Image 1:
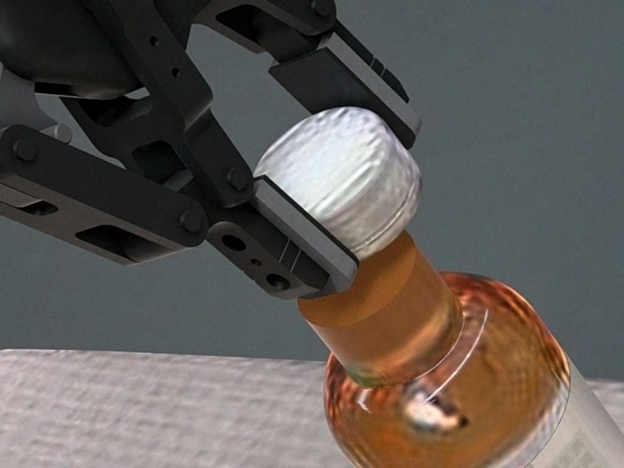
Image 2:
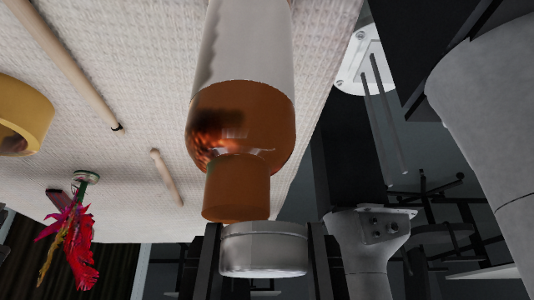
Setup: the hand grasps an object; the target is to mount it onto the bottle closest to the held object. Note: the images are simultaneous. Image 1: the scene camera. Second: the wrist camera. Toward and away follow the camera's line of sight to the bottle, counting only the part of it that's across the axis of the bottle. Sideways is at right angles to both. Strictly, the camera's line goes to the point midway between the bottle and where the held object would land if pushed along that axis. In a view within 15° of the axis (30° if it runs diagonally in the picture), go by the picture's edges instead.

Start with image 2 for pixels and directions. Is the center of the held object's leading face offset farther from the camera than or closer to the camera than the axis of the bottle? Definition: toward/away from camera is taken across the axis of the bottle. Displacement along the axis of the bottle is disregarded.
Closer
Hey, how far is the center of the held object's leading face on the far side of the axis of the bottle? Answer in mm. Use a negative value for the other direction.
-3.8
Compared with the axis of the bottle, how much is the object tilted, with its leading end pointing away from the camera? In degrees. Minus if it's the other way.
-1
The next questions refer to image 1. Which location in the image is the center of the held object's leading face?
(351, 210)
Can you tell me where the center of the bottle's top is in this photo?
(356, 274)
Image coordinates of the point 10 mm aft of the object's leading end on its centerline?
(333, 184)
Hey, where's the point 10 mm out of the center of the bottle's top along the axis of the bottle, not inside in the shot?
(337, 249)
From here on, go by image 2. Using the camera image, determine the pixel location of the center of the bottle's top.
(236, 215)
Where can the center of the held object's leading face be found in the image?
(264, 231)
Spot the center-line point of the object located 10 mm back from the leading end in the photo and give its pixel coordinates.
(264, 253)
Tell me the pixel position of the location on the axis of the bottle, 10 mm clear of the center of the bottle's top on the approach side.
(235, 235)
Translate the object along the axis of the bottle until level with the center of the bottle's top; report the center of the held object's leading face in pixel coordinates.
(264, 213)
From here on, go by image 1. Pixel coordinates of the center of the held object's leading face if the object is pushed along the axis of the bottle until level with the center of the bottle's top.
(367, 232)
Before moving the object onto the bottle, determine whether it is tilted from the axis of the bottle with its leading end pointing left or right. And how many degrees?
0 deg
